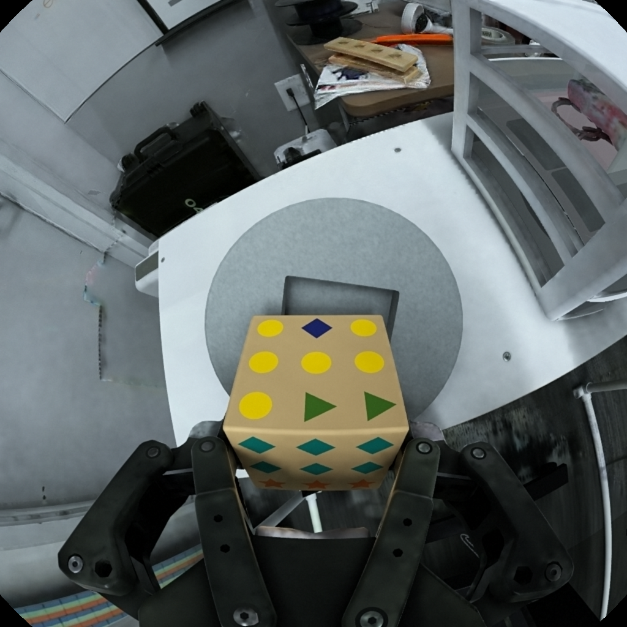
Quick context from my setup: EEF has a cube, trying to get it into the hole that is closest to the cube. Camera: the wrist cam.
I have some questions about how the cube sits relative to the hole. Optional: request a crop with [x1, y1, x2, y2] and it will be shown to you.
[140, 210, 440, 510]
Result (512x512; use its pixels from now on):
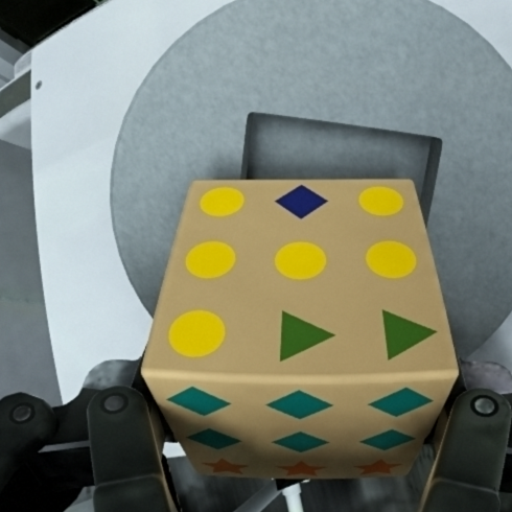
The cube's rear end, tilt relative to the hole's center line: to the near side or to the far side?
far side
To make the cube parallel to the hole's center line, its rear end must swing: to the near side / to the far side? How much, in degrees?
near side, 24.3 deg
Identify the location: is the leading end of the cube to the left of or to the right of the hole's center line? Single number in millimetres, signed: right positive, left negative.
-9.1
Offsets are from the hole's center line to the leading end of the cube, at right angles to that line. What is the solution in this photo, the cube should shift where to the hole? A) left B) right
B
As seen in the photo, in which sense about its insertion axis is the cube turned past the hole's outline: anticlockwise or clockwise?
anticlockwise
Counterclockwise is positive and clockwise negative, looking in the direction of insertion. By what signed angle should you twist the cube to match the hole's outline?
-7.6°
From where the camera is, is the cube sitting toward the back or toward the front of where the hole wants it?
back
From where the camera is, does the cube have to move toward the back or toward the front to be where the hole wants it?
front
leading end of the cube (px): (302, 255)
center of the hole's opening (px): (332, 219)
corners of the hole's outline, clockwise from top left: (247, 111), (443, 138), (407, 313), (229, 291)
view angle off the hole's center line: 18.1 deg
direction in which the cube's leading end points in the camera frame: [0.02, -0.61, 0.80]
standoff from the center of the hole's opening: 14.0 mm
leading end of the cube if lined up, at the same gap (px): (334, 234)
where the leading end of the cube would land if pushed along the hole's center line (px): (304, 238)
